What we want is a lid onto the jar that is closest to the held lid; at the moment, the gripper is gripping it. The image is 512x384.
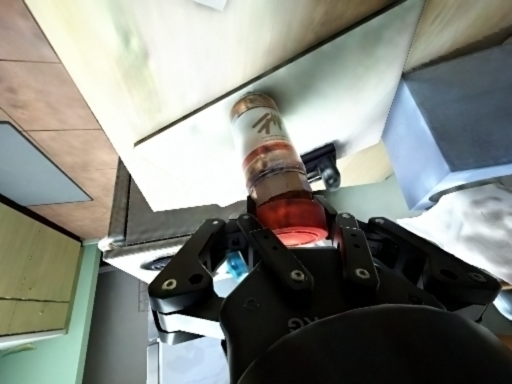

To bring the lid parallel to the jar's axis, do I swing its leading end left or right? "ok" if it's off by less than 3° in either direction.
left
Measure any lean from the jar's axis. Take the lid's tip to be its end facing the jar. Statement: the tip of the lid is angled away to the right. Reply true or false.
true
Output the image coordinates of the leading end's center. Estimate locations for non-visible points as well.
(287, 214)
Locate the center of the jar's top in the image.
(285, 206)
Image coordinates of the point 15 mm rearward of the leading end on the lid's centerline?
(290, 232)
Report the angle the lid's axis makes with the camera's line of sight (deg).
68
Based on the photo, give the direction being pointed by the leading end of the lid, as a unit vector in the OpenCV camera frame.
[-0.03, -0.87, 0.48]
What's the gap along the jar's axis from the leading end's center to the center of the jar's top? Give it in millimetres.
6.9 mm
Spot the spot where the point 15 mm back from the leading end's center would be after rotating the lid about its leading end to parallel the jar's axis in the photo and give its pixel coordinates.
(294, 232)
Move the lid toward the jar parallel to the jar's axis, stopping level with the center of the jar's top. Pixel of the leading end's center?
(285, 206)
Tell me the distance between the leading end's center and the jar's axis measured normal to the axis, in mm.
1.3
